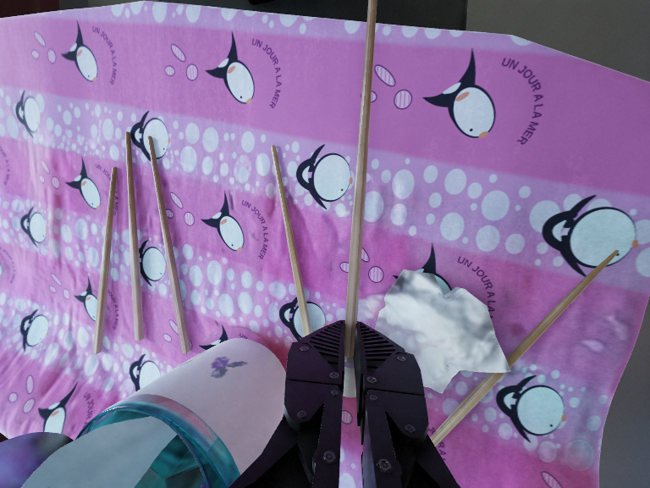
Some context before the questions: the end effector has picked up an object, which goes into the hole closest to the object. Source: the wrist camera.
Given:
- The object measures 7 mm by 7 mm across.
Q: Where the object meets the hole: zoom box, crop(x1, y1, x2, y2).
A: crop(290, 290, 390, 390)
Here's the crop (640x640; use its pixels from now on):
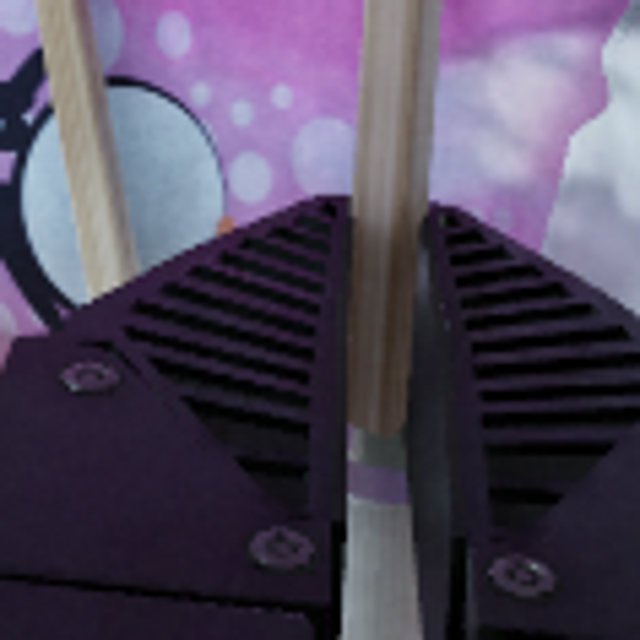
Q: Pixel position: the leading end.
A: [374, 429]
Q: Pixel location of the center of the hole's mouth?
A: [387, 446]
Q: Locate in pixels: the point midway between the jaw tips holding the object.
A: [380, 321]
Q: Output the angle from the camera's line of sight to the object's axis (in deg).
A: 56°
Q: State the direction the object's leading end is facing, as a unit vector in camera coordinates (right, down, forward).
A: [-0.05, 0.99, 0.15]
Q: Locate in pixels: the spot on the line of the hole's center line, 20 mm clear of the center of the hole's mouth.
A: [396, 281]
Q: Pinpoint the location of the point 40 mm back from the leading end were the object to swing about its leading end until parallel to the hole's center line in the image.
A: [391, 90]
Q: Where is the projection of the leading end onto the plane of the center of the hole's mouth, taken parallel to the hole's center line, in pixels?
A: [373, 454]
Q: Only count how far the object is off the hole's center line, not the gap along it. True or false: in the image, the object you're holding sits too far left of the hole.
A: True
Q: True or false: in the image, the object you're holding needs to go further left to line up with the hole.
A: False
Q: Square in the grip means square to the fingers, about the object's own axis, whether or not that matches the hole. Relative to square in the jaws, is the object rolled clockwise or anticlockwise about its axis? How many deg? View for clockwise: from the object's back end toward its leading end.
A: Hard to tell from this view: probably between 46° clockwise and 11° clockwise. I'd look again from closer, or from another side.
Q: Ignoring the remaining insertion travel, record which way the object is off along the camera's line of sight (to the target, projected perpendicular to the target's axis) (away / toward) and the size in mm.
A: Toward, 2 mm
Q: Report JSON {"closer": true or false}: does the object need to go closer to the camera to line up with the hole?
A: {"closer": false}
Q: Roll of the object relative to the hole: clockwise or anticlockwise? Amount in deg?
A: Can't tell exactly from this view: probably between 43° clockwise and 9° clockwise. A closer look or another angle would help.
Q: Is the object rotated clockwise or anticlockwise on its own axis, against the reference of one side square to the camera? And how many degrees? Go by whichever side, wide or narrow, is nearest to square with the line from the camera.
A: Can't tell exactly from this view: probably between 33° clockwise and 1° anticlockwise. A closer look or another angle would help.
